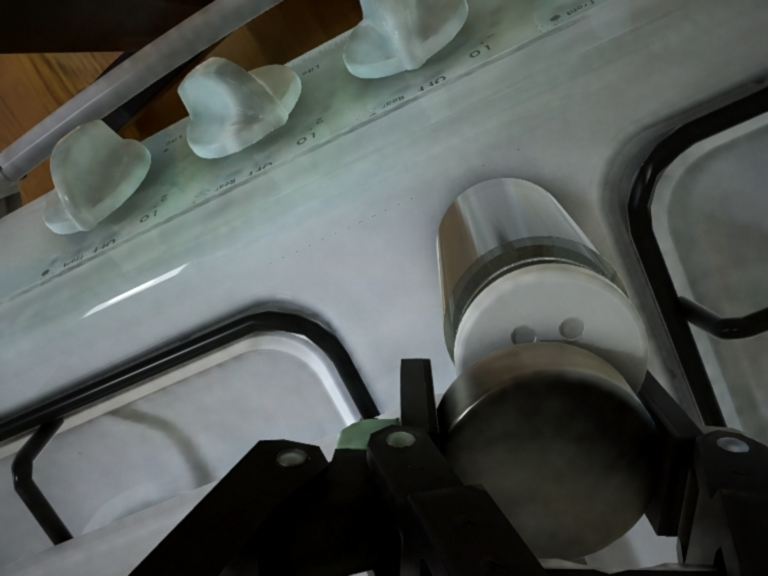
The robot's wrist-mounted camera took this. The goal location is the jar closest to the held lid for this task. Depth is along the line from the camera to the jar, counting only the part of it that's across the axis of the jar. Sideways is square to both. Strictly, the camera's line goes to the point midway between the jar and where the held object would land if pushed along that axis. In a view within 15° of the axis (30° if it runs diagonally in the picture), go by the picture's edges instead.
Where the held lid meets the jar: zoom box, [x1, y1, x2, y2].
[298, 106, 768, 576]
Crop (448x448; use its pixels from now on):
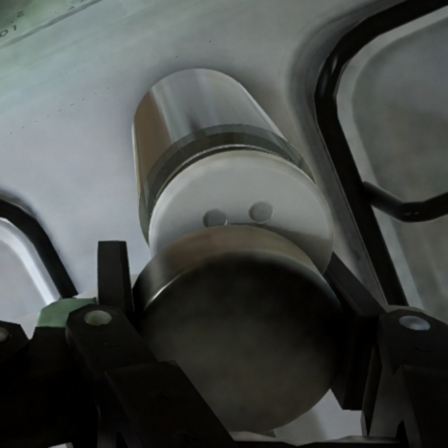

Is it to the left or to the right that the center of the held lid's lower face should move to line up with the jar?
right

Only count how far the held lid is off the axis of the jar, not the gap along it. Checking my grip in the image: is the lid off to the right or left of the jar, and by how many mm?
Left, 8.1 mm
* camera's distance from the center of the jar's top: 15.0 cm
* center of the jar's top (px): (242, 245)
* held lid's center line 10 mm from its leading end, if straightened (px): (232, 339)
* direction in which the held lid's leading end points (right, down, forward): [0.00, -0.33, 0.94]

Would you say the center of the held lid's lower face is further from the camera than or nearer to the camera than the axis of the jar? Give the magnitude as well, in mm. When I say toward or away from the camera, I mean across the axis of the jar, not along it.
14.0 mm further
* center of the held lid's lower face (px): (225, 314)
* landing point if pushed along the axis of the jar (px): (224, 310)
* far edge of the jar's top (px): (266, 321)

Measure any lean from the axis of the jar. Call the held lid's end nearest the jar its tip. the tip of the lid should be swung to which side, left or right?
right

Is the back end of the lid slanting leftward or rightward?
It slants rightward.
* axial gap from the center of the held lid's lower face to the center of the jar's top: 1.7 mm
